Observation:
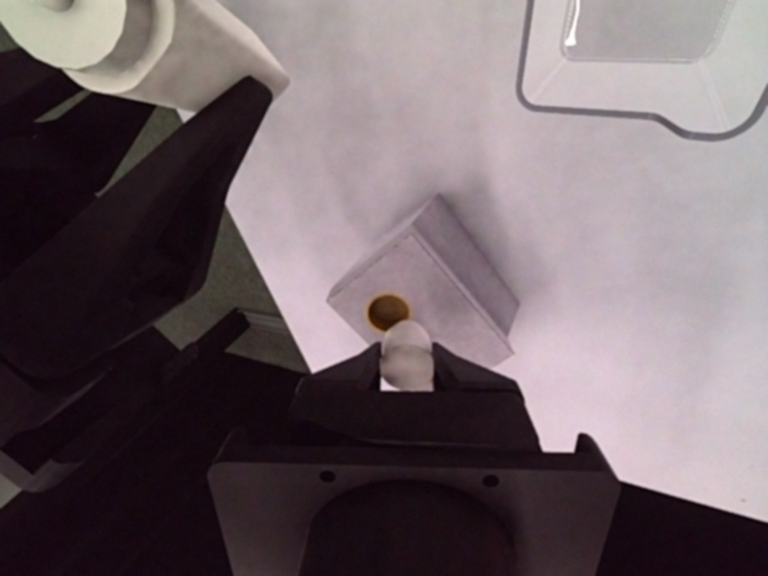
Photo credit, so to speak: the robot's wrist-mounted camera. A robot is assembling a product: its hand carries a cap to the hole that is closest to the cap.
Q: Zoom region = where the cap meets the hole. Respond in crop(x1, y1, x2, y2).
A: crop(340, 260, 490, 410)
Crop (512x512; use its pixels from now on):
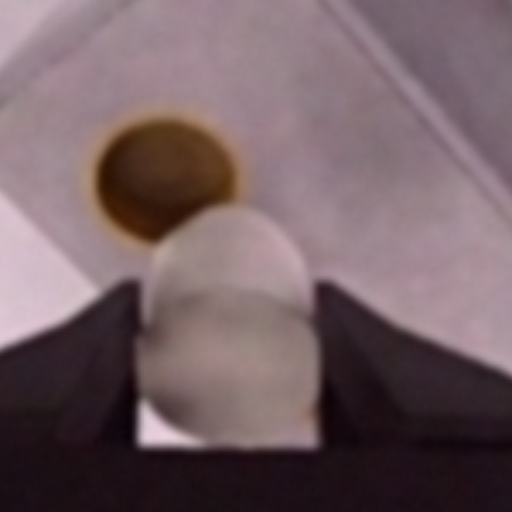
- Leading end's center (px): [228, 273]
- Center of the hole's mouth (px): [165, 183]
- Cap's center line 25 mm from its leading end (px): [228, 364]
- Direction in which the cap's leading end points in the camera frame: [0.05, -0.39, 0.92]
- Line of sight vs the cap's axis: 31°
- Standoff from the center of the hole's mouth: 24.1 mm
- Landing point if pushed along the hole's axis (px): [228, 201]
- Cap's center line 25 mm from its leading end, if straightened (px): [229, 366]
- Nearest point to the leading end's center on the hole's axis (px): [159, 254]
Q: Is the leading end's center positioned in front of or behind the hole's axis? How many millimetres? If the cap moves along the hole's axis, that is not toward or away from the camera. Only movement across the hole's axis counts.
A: Behind, 3.0 mm
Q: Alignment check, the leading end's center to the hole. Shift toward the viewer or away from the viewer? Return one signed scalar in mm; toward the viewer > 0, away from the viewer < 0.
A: 3.0
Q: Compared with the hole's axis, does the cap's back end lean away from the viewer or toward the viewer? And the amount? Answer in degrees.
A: Toward, 1°
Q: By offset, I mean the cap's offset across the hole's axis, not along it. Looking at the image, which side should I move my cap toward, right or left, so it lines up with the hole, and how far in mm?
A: Left, 11.1 mm
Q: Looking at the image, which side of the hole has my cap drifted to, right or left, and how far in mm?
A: Right, 11.1 mm
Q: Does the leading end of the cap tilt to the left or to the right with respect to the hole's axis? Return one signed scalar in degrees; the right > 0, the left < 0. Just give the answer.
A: 0
